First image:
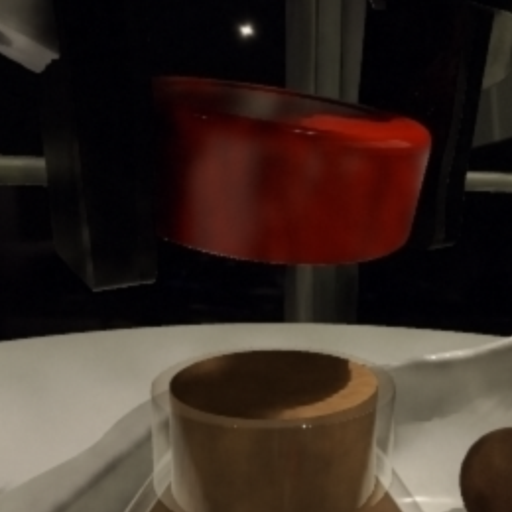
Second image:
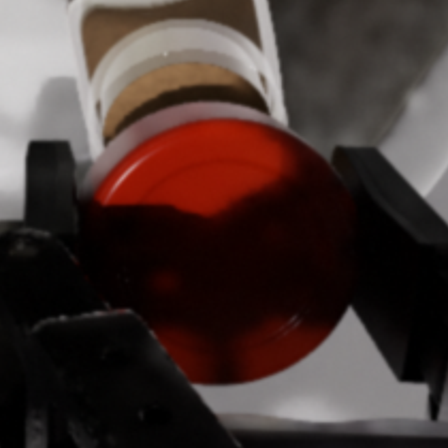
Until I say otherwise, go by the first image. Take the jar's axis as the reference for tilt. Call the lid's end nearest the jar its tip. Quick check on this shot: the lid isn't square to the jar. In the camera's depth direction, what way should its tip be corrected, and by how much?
Toward the camera, 17.5°
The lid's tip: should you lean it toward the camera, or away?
toward
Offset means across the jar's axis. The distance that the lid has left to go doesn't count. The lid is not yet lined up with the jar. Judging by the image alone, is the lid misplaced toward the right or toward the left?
Toward the left
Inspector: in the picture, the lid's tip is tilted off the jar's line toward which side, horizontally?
Left
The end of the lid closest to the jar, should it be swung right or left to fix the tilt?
It should be swung right.
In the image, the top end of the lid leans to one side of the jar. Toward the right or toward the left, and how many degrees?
Toward the right, 6.7°
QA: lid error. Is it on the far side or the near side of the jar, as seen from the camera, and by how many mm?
Far side, 1 mm
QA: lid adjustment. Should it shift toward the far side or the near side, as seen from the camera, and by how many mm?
Near side, 1 mm
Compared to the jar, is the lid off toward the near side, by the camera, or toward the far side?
Toward the far side, 1 mm.
